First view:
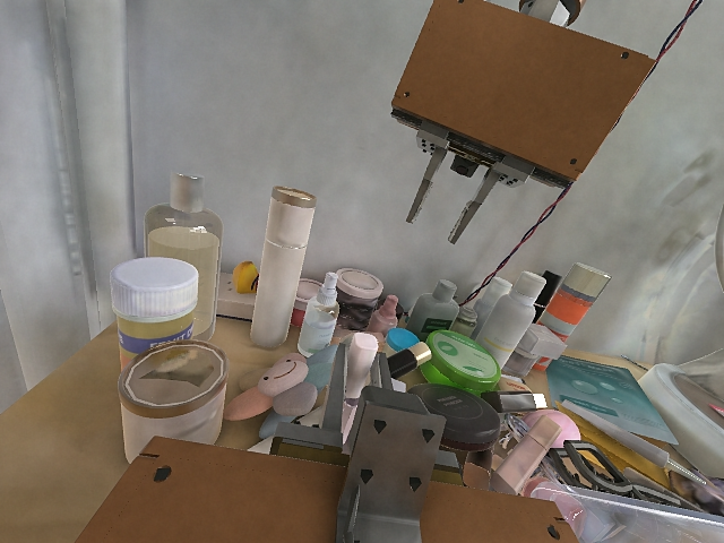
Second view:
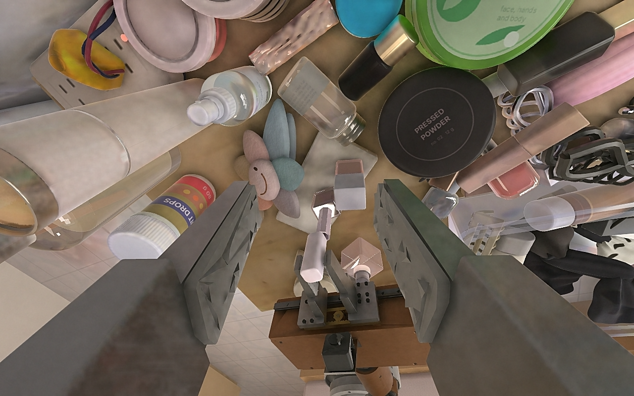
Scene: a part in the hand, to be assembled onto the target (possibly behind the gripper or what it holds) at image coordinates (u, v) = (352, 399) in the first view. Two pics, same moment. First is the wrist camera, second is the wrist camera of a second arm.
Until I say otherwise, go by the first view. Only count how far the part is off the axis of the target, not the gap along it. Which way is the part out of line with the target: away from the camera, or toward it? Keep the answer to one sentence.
It is out of line away from the camera.

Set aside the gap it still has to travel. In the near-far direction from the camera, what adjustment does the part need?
Move it nearer the camera.

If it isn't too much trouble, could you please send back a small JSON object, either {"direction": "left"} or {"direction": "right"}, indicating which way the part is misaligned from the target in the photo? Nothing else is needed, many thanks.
{"direction": "left"}

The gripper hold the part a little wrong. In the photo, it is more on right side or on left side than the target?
Left side

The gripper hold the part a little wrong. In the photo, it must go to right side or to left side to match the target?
Right side
